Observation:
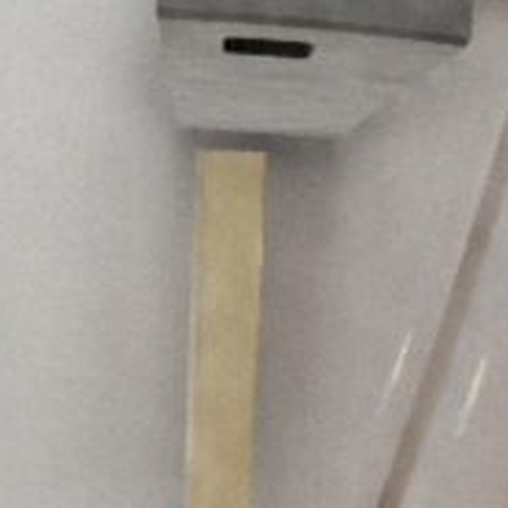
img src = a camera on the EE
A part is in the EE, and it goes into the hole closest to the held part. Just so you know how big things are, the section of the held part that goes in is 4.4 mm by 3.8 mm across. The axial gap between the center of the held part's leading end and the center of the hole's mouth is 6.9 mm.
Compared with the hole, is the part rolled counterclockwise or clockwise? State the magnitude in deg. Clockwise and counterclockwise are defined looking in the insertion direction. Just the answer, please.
10 deg clockwise

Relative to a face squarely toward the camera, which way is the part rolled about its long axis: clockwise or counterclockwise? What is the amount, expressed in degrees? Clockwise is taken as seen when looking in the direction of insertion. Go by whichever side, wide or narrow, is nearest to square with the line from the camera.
12 deg clockwise

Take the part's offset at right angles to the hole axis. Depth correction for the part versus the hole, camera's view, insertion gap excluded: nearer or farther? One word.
nearer

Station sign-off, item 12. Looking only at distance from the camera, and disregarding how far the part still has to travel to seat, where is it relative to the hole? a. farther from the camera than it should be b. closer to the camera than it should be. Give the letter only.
a

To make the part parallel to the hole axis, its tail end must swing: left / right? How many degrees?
1 deg left

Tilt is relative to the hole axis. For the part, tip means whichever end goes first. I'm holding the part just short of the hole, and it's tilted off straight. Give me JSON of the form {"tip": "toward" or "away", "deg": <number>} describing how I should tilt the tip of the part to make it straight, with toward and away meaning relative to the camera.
{"tip": "away", "deg": 7}

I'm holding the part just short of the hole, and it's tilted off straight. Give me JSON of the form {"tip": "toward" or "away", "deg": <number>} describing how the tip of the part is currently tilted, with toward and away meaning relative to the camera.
{"tip": "toward", "deg": 7}

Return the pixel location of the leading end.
(231,151)

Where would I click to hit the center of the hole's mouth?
(267,48)

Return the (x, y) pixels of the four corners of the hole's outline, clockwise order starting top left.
(224,36), (317,43), (307,59), (221,52)

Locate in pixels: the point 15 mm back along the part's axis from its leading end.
(221,361)

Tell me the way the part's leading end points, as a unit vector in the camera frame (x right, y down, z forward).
[0.06, -0.94, -0.33]

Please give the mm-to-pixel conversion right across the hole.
15.1

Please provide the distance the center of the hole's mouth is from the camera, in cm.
6.2 cm

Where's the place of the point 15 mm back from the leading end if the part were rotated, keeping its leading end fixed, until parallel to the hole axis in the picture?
(217,366)

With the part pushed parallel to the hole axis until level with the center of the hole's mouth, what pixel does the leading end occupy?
(238,53)

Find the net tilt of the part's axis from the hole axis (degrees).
7
